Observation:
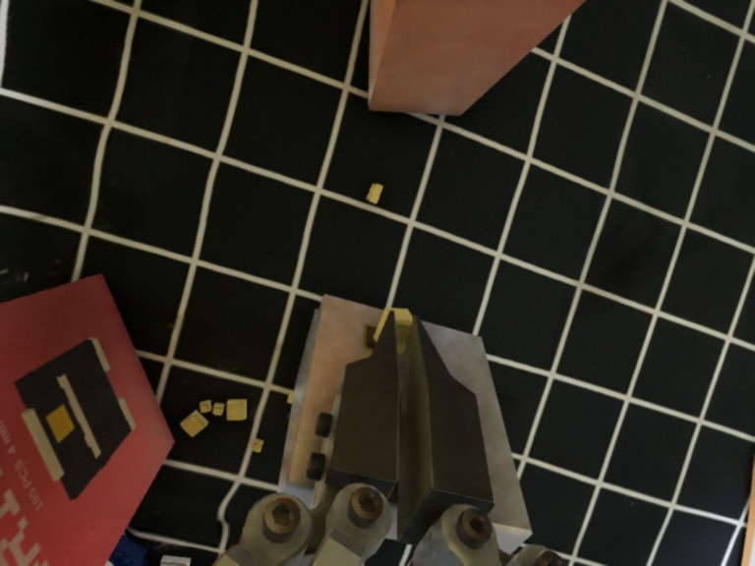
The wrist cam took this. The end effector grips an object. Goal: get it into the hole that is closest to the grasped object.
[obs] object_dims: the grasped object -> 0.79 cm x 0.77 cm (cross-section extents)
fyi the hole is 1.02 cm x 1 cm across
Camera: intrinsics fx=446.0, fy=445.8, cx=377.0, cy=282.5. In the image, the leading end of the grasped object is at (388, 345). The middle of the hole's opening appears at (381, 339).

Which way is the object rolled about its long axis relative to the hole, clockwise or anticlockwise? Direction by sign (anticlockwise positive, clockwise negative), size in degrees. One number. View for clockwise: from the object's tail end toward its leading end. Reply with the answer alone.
20.7

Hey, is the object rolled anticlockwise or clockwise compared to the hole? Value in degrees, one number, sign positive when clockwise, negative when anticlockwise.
-20.7

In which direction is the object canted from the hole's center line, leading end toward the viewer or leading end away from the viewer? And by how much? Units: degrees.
toward, 4.9°

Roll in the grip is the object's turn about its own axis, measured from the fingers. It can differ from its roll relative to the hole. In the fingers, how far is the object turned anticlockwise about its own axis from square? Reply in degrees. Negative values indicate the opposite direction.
22.9

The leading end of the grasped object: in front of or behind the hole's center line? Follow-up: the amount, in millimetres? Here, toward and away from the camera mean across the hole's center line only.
in front, 2.9 mm

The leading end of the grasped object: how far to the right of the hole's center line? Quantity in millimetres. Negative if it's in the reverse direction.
2.9
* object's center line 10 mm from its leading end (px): (399, 320)
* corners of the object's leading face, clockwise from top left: (373, 337), (394, 337), (404, 354), (381, 354)
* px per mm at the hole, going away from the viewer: 2.0
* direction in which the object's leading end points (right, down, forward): [-0.32, 0.83, 0.47]
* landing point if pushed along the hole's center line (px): (386, 349)
